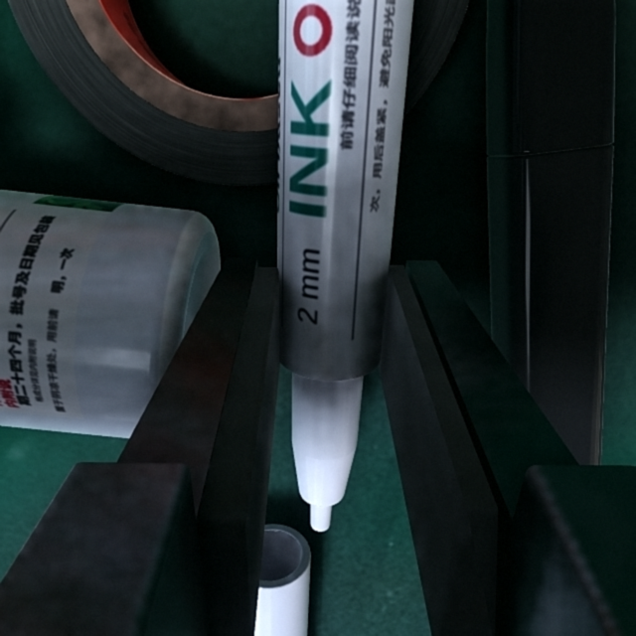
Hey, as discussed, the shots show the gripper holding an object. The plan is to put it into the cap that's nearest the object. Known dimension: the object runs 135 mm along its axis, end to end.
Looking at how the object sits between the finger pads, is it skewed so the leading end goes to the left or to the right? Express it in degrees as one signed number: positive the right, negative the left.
-0.9
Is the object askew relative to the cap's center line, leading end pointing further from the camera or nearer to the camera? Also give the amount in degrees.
nearer, 2.5°
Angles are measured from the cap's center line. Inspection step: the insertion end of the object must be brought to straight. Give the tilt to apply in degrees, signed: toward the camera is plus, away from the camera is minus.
-2.5°
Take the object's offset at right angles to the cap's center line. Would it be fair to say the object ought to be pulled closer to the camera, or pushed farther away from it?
pushed
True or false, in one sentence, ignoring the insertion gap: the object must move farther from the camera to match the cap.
True, it must move farther from the camera.
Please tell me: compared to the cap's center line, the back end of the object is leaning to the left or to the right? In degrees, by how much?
right, 0.7°
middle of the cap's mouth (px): (271, 553)
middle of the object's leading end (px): (320, 529)
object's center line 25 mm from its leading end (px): (326, 400)
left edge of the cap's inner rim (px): (240, 554)
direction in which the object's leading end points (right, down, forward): [-0.04, 0.92, 0.39]
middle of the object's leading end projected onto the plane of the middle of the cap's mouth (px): (318, 582)
